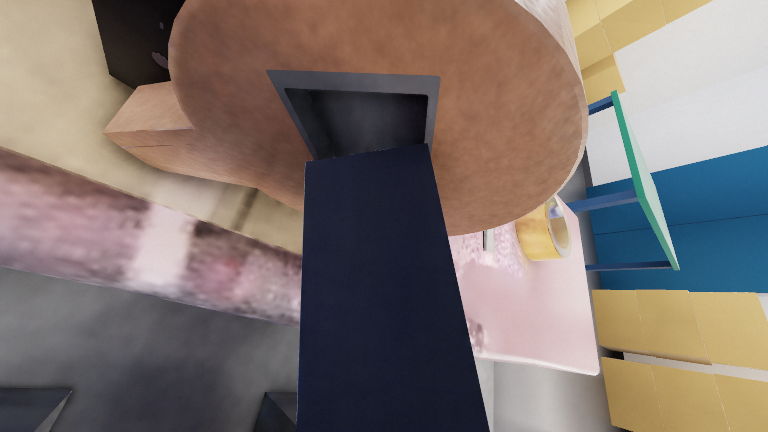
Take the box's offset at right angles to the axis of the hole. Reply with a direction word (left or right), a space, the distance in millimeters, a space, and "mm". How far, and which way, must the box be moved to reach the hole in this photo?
left 6.3 mm
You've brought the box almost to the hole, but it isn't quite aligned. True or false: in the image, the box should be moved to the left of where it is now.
True
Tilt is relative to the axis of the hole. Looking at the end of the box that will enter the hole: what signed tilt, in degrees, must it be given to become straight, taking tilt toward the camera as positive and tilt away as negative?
3°
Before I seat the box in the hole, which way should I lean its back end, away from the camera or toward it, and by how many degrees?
Away from the camera, by 3 degrees.
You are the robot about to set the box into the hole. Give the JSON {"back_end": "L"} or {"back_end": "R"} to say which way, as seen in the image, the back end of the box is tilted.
{"back_end": "R"}
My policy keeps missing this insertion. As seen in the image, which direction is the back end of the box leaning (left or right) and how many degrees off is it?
Right, 15 degrees
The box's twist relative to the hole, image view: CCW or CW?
CCW
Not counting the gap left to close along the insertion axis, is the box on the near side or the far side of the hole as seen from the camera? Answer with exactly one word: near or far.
far
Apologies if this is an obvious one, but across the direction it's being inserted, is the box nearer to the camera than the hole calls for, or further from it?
further
